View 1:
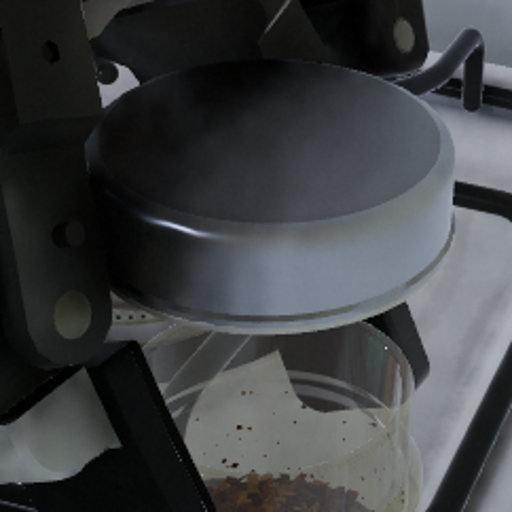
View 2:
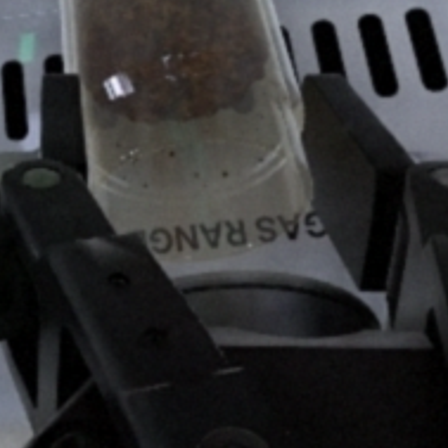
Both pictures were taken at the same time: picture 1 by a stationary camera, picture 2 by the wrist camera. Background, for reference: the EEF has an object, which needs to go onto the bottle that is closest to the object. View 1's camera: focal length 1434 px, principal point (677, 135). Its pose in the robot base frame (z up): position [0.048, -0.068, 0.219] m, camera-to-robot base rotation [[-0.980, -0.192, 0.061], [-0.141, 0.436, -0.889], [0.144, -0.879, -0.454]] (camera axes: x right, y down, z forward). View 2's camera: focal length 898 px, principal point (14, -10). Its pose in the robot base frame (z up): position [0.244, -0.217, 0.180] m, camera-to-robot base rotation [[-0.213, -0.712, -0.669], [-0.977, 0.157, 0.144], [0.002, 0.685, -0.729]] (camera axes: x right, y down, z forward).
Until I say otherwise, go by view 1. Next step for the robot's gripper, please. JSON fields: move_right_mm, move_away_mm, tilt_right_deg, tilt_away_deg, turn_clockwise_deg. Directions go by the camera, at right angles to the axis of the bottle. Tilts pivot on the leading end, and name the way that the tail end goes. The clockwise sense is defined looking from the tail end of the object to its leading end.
{"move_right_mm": -0.1, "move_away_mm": 0.0, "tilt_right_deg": 1, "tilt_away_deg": 1, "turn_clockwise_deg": 0}
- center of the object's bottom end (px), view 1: (274, 228)
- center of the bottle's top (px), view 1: (270, 383)
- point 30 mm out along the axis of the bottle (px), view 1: (273, 193)
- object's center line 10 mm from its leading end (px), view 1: (274, 161)
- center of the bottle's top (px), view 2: (197, 205)
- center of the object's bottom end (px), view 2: (222, 345)
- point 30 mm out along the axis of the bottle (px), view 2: (228, 379)
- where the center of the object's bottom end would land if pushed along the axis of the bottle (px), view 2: (198, 205)
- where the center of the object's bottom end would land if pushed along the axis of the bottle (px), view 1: (271, 383)
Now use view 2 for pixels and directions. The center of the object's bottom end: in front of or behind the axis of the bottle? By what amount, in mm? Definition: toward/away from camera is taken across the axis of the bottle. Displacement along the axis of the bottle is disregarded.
behind, 0.1 mm
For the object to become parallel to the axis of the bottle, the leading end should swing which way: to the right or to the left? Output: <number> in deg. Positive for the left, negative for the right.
1
